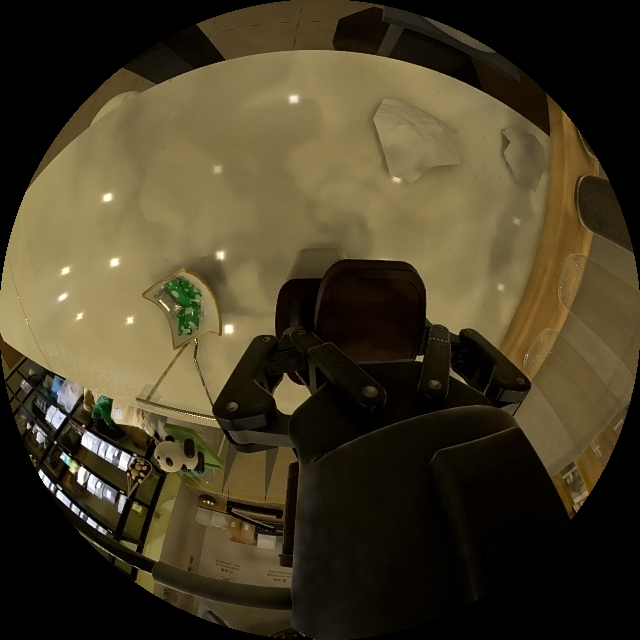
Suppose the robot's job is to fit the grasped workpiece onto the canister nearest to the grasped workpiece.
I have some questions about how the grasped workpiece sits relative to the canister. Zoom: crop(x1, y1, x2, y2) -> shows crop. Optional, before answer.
crop(250, 130, 520, 400)
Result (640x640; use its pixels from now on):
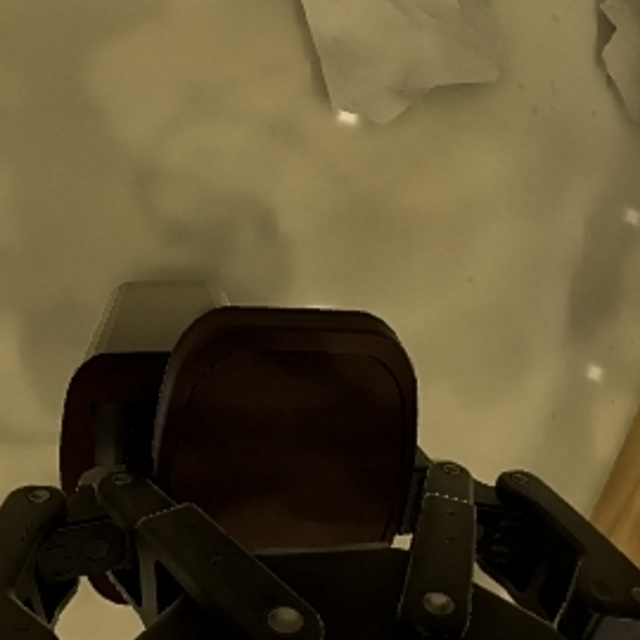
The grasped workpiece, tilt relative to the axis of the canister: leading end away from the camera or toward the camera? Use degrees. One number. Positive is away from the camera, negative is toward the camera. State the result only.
0
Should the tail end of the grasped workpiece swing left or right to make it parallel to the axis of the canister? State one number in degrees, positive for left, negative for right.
-1
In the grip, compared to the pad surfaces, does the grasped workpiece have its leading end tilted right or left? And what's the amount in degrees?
0 degrees
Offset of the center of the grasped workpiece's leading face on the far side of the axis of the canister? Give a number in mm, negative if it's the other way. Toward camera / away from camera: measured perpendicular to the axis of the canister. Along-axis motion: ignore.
-6
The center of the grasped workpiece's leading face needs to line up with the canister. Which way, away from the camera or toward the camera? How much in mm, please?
away, 6 mm
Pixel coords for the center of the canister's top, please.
[169, 498]
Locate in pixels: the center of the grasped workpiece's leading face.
[279, 481]
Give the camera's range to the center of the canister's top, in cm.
15.7 cm
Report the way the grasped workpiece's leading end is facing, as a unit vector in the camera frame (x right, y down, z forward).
[0.01, -0.49, 0.87]
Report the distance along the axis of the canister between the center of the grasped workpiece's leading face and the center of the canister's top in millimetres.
9 mm
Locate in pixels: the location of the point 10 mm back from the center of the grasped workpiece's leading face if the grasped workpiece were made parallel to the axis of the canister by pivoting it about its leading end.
[286, 502]
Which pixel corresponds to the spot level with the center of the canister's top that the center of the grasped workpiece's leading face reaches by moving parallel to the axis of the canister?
[274, 465]
